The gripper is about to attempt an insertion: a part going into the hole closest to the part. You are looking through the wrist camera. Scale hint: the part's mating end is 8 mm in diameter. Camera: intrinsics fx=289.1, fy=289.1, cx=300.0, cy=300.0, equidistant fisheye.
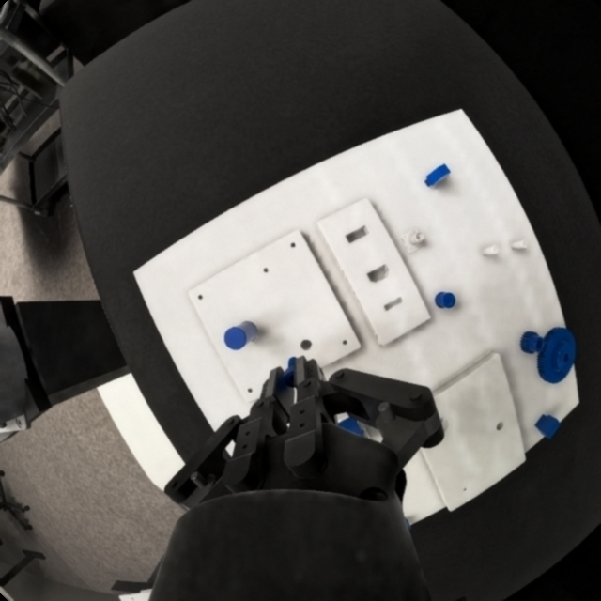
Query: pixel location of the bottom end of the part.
(293, 361)
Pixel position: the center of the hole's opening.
(306, 345)
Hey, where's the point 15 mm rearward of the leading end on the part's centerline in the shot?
(293, 370)
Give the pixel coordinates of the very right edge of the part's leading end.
(299, 361)
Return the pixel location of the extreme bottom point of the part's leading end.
(293, 366)
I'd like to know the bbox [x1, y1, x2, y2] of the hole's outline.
[300, 339, 311, 350]
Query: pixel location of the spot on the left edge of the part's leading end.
(288, 361)
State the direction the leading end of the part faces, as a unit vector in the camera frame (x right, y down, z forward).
[-0.02, -0.23, 0.97]
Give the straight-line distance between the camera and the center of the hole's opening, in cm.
23.7 cm
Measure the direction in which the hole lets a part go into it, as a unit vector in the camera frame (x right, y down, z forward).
[0.04, -0.02, 1.00]
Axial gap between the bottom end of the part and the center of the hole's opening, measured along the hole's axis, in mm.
Can't tell exactly when looking along the axis: roughly 13 to 38 mm. A side view would help.
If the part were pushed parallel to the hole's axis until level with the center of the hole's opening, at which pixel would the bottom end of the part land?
(295, 354)
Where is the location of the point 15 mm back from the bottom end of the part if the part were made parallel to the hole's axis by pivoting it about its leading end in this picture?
(292, 366)
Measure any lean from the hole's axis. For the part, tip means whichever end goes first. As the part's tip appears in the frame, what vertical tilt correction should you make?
Tip tilted down
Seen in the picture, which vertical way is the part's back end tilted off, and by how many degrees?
Down, 12°
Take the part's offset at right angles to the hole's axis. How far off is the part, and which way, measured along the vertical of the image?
8.1 mm toward the bottom
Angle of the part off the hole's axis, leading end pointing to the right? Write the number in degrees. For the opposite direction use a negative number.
-3
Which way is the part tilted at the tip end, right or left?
Left
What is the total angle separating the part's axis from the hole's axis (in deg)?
13
